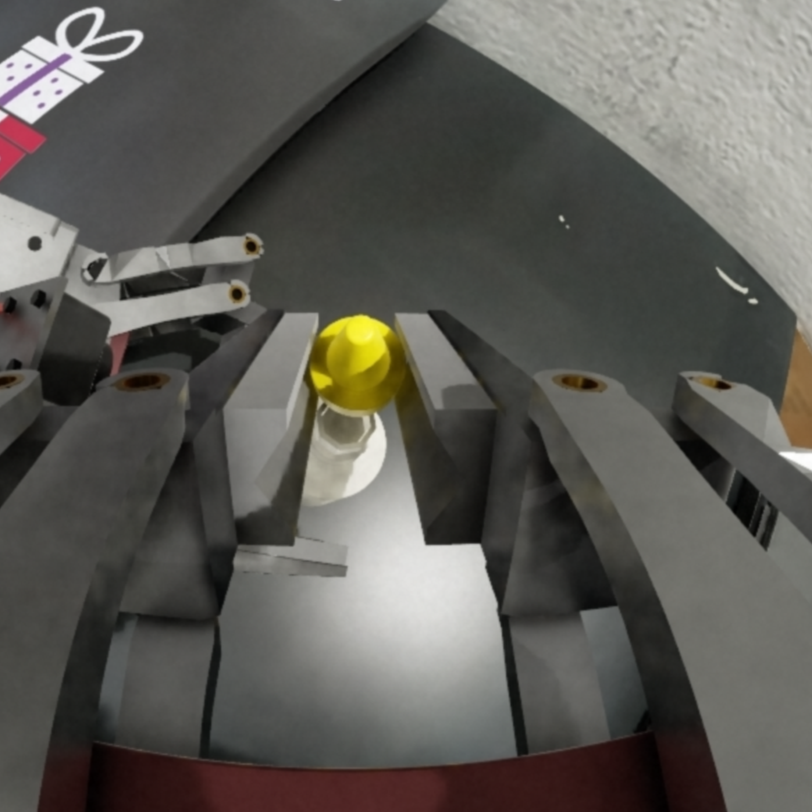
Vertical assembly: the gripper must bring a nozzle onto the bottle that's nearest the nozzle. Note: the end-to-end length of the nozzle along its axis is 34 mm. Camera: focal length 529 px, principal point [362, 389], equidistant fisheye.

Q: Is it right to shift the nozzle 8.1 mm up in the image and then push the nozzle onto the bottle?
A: Not yet. That move goes the wrong way. Tilt the nozzle's tail end 8° right and 3° up in the image, pivoting on its leading end. Move the nozzle 8.1 mm down in the image. Then slide it straight on.
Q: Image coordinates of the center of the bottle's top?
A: [346, 420]
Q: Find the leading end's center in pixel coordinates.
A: [356, 373]
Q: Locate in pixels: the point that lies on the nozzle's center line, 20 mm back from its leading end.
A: [358, 350]
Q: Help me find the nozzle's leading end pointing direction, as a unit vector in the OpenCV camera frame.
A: [-0.03, 0.18, 0.98]
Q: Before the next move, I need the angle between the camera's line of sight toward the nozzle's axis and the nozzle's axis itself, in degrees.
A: 12
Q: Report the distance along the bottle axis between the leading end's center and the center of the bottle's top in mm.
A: Unclear when looking along the axis: about 8 to 22 mm. A look from the side would help.
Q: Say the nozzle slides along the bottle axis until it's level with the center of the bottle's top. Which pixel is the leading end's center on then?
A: [348, 388]
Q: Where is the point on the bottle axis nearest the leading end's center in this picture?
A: [355, 408]
